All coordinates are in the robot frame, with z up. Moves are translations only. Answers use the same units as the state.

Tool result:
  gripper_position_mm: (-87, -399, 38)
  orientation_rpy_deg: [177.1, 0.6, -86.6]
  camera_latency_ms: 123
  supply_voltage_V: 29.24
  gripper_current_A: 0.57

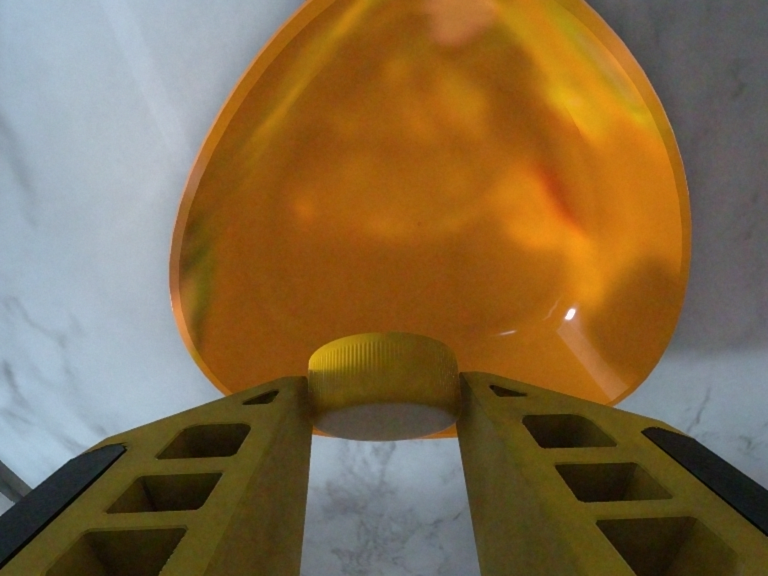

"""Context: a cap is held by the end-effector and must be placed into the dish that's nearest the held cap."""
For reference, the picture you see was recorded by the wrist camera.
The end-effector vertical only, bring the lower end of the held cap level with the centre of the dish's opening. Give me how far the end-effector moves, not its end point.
(0, 0, -8)
